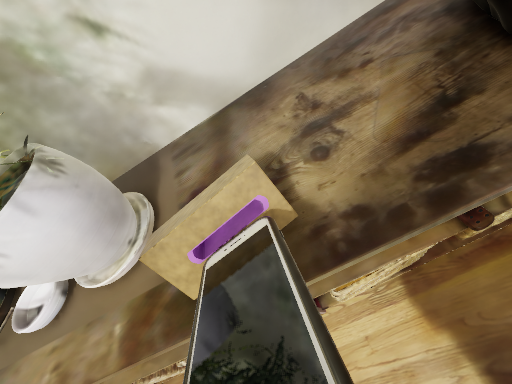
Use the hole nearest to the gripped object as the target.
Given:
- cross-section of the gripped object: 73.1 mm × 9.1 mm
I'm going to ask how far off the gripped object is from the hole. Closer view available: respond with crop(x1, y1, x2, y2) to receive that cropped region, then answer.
crop(80, 114, 350, 384)
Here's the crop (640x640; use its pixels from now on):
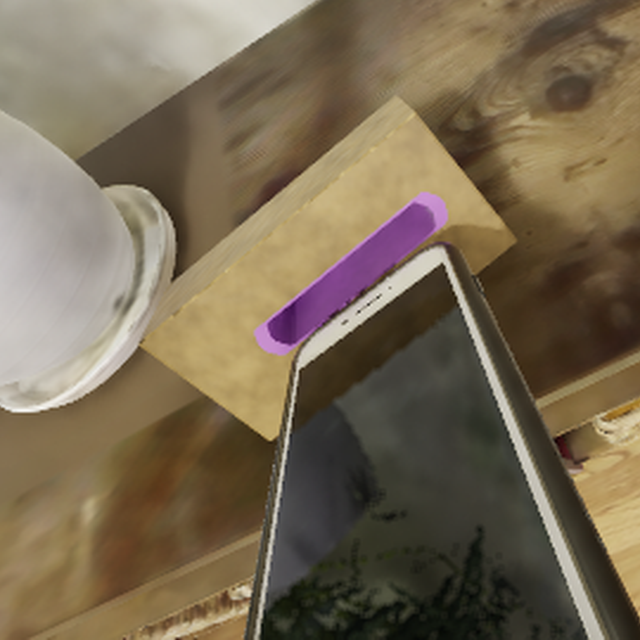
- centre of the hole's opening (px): (351, 275)
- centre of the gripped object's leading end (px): (375, 295)
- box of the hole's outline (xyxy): [267, 203, 435, 344]
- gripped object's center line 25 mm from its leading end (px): (378, 335)
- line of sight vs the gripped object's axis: 30 degrees
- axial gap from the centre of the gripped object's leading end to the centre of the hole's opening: 12.8 mm
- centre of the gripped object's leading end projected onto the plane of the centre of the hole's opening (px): (370, 278)
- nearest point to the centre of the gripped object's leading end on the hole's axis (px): (354, 292)
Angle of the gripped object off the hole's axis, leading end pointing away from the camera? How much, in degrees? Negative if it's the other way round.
1
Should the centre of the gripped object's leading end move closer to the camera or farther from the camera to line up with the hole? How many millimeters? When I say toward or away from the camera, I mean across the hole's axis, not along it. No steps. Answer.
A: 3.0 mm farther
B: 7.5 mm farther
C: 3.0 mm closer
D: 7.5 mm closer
C
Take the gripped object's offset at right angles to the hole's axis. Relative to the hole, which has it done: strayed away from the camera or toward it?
away
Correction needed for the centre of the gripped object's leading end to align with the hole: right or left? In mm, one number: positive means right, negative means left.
-6.8
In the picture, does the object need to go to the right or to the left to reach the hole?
It needs to go to the left.
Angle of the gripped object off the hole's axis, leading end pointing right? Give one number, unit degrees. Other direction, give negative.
4
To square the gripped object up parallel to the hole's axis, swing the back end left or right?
right
